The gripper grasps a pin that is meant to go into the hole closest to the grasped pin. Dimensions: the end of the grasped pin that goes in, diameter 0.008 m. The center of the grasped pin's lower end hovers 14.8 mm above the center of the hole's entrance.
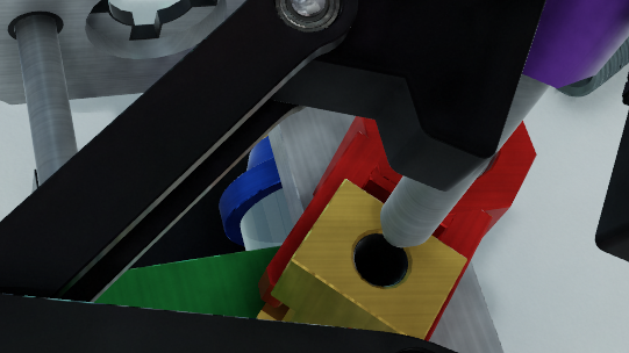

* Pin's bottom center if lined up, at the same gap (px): (411, 218)
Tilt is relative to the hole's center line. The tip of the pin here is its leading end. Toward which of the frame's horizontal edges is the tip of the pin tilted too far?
Toward the top edge
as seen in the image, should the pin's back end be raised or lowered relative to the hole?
it should be raised.
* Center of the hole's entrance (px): (381, 259)
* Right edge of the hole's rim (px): (408, 262)
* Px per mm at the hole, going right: 6.0
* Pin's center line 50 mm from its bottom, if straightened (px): (541, 36)
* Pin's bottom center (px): (398, 231)
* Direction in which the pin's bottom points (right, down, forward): [-0.27, 0.53, 0.80]
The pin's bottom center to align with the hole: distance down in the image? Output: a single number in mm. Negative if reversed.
-2.5
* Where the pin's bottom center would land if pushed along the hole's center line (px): (368, 272)
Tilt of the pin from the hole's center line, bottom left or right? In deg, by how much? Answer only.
Right, 1.1 degrees
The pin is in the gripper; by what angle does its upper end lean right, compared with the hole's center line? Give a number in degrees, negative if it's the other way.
-1.1
